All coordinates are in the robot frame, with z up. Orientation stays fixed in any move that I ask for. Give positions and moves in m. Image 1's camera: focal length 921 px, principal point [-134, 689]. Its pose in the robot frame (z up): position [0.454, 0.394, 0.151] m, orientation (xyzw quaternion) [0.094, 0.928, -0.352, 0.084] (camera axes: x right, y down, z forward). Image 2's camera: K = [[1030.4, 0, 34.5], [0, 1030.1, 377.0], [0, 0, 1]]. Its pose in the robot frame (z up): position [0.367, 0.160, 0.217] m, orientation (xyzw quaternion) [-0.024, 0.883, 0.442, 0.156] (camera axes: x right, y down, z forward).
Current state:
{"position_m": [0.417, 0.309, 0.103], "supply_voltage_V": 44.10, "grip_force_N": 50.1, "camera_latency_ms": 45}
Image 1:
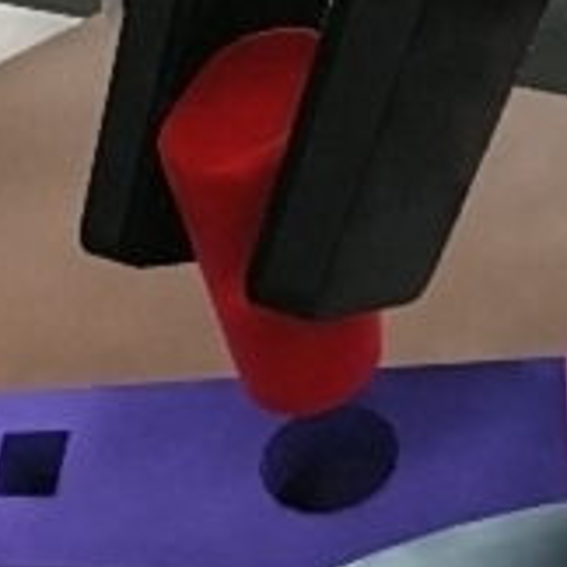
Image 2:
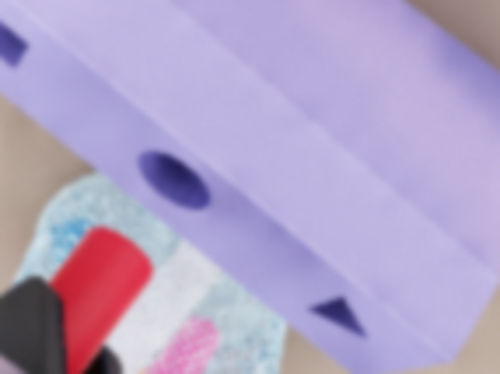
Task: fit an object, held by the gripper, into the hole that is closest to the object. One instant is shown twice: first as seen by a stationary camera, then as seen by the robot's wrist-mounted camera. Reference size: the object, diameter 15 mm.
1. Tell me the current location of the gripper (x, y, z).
[0.417, 0.309, 0.103]
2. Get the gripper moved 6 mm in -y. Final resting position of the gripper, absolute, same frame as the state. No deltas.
[0.417, 0.303, 0.103]
